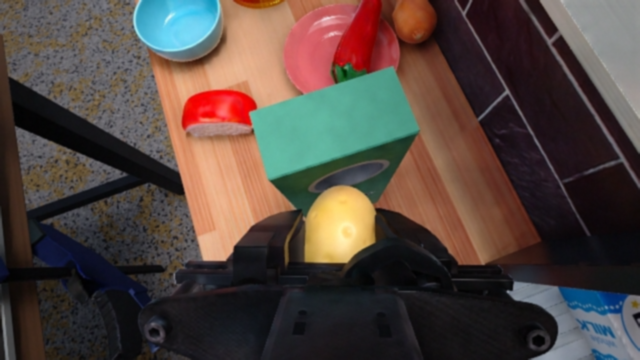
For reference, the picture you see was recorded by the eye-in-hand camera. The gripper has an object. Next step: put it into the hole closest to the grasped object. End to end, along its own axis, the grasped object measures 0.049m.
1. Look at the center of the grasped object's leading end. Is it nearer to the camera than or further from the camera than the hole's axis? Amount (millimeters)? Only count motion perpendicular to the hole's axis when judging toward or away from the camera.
0.3 mm further
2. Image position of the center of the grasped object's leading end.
(344, 186)
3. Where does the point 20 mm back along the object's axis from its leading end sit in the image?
(341, 231)
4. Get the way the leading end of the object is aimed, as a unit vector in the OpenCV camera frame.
[0.08, -0.97, 0.24]
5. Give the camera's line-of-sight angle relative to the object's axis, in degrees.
77
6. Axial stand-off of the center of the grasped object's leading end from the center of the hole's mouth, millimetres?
3.0 mm
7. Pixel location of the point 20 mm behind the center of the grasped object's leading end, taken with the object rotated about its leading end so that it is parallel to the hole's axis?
(359, 229)
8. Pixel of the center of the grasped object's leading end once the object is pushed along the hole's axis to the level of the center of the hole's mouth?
(342, 179)
